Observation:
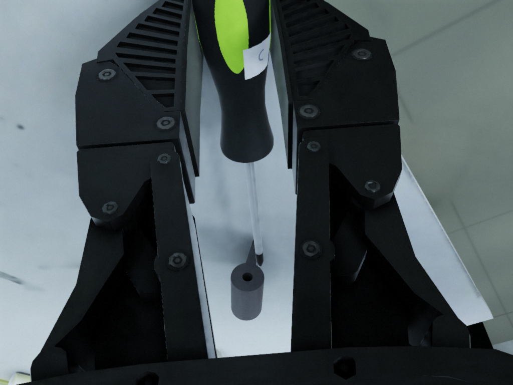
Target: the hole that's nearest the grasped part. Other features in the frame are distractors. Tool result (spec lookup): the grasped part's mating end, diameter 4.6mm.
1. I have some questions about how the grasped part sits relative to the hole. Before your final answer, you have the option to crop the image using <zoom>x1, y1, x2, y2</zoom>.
<zoom>210, 220, 310, 320</zoom>
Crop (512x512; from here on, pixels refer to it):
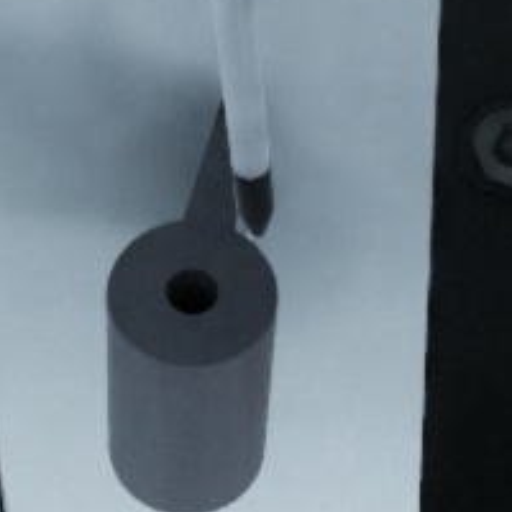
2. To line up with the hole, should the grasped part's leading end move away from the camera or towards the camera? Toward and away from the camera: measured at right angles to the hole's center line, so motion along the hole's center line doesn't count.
away
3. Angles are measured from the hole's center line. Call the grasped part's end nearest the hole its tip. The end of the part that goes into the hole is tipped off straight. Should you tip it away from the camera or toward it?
toward
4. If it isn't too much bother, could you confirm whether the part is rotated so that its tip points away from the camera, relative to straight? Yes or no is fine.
Yes
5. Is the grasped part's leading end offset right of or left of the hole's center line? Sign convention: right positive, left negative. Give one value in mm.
7.7
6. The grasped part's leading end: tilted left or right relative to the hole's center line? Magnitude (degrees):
6 deg right
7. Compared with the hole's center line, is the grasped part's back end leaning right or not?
no
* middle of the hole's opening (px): [192, 291]
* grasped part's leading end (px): [258, 232]
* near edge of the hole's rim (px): [190, 314]
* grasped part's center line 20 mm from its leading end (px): [248, 138]
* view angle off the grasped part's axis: 32 deg
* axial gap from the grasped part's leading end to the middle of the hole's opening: 16.5 mm
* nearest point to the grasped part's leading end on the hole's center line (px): [195, 217]
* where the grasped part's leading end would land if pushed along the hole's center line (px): [252, 305]
